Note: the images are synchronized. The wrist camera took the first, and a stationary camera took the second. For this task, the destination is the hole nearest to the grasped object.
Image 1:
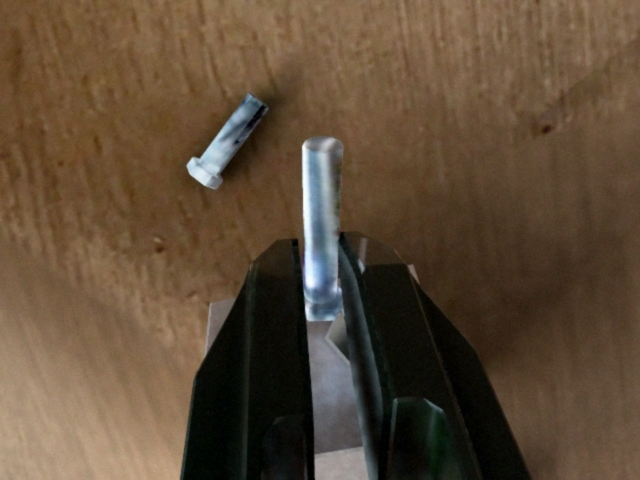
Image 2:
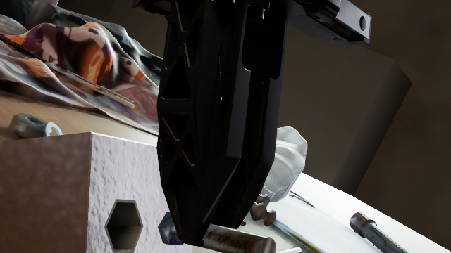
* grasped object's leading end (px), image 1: (319, 306)
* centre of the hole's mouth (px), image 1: (362, 331)
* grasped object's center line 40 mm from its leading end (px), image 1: (323, 147)
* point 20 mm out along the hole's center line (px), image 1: (350, 278)
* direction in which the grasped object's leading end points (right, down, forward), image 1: [-0.02, 0.82, 0.57]
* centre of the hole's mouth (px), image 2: (124, 226)
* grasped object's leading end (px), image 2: (170, 227)
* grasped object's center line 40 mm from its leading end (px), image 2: (266, 250)
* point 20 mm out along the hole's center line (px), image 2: (174, 227)
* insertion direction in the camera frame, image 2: [-0.87, 0.09, 0.49]
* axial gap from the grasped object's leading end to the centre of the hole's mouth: 12 mm
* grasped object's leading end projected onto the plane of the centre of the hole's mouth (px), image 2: (141, 226)
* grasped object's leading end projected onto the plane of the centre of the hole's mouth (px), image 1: (329, 336)
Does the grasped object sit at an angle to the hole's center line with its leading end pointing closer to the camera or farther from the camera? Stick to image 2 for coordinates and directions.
farther
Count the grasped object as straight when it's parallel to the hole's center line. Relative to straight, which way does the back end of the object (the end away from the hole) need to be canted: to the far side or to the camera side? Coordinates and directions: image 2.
Far side
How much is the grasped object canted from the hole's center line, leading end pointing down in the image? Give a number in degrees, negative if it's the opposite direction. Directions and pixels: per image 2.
-8
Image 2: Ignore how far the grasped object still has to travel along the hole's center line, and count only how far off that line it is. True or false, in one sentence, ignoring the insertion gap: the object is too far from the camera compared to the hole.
True, it is too far from the camera.
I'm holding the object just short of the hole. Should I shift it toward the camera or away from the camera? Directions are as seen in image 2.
I should shift it toward the camera.
